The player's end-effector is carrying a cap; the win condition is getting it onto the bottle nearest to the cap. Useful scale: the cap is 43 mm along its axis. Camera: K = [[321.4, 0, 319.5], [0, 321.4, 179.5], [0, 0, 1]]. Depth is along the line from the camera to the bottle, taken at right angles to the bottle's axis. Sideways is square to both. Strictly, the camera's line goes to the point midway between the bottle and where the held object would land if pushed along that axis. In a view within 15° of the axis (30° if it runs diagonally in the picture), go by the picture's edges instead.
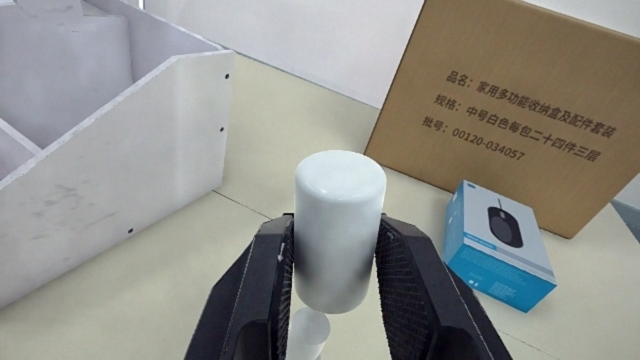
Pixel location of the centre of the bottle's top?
[311, 323]

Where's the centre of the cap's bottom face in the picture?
[331, 281]

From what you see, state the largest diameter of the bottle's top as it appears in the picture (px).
41

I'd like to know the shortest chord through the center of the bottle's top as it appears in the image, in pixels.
36

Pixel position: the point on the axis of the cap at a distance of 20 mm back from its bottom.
[335, 235]

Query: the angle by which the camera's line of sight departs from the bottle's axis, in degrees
33

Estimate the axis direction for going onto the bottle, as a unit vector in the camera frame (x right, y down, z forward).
[-0.26, 0.79, 0.56]

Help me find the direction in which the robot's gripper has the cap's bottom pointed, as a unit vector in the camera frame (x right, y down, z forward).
[-0.04, 0.83, 0.55]

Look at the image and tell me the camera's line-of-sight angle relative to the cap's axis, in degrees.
39

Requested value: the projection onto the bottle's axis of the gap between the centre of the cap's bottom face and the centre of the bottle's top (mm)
22.8

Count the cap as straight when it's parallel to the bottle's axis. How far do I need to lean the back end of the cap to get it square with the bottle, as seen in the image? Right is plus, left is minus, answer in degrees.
12°

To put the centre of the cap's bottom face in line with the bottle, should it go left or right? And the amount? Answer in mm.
0.1 mm left

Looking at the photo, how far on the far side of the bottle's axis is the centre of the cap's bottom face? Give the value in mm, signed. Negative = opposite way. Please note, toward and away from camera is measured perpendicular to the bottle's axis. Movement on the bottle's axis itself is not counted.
1.7

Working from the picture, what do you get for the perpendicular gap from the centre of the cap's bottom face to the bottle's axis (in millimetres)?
1.7
